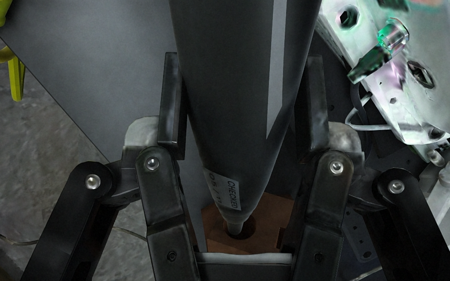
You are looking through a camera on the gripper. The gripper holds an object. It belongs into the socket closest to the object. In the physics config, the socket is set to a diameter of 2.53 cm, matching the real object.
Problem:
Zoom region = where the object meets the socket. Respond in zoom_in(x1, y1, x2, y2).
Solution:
zoom_in(170, 150, 300, 280)
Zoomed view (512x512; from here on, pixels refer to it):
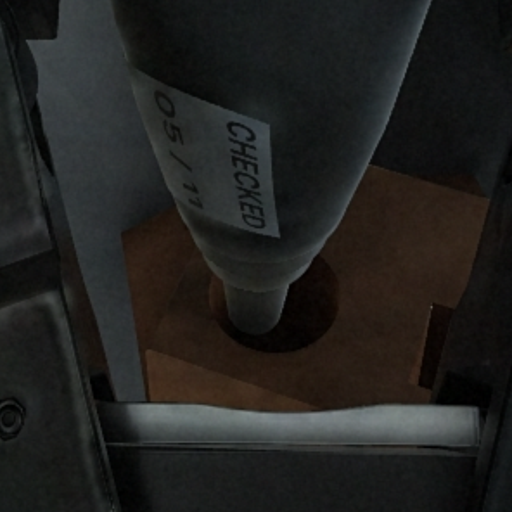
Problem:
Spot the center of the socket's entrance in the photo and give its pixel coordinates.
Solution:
(274, 293)
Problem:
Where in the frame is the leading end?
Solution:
(254, 309)
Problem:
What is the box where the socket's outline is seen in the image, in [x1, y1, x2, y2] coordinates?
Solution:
[208, 239, 340, 352]
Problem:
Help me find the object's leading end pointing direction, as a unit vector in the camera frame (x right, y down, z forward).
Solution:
[0.01, 0.62, 0.79]
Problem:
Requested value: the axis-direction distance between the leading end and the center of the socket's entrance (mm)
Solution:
3
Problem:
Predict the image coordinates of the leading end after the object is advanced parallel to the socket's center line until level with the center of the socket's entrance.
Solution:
(254, 317)
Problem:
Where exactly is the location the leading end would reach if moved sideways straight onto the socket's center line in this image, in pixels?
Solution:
(274, 285)
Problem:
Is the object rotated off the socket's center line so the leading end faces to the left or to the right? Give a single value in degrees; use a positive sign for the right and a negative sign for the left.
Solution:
-0.4
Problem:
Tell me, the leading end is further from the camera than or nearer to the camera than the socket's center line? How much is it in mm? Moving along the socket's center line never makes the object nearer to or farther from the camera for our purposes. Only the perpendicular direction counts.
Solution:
5 mm nearer
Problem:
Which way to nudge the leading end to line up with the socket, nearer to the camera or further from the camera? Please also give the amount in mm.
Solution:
5 mm further
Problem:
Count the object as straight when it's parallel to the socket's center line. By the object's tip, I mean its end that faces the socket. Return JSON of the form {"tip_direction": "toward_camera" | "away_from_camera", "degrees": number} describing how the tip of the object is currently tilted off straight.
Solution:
{"tip_direction": "away_from_camera", "degrees": 9.1}
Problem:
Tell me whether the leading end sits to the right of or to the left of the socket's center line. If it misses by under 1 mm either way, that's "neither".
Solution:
left
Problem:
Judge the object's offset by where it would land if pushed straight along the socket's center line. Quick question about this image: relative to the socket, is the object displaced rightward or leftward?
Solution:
It's displaced leftward.
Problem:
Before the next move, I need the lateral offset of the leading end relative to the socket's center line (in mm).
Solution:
6
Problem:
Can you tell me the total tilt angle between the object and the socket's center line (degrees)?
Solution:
9.1
